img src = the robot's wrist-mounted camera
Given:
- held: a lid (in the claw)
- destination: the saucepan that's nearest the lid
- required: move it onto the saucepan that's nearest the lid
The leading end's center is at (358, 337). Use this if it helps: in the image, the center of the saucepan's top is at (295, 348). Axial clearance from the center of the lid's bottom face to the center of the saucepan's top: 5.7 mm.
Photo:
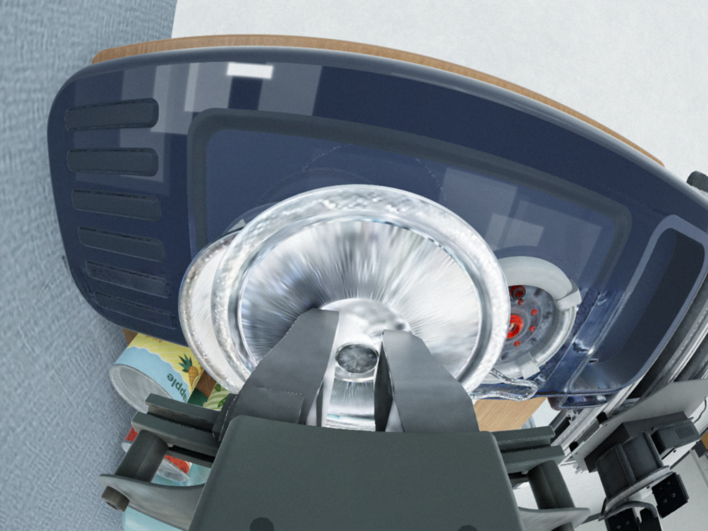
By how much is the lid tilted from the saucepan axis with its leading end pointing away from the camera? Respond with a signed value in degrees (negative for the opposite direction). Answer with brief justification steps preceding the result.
If it were straight, the lid would be seen about 42° from end-on
It's seen about 39° from end-on
Its rear end leans 42 - 39 = 3° closer to the camera, so its leading end points farther from the camera
=> 3
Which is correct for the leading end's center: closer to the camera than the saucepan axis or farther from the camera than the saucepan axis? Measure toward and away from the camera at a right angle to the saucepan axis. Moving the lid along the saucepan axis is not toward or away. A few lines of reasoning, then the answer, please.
Leading end at (358, 337), saucepan at (295, 348)
Gap along the axis ≈ 5.7 mm
Pushed straight on, it lands at (359, 326)
Its miss has a component of 33.5 px closer to the camera
Scale that way ≈ 2.05 px/mm
Offset = 33.5 / 2.05 = 16.3 mm
=> Closer
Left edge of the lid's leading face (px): (233, 310)
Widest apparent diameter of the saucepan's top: 259 px
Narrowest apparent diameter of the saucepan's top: 192 px
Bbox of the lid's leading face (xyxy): [233, 209, 486, 416]
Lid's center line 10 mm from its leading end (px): (357, 358)
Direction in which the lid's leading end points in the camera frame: [0.05, -0.44, 0.90]
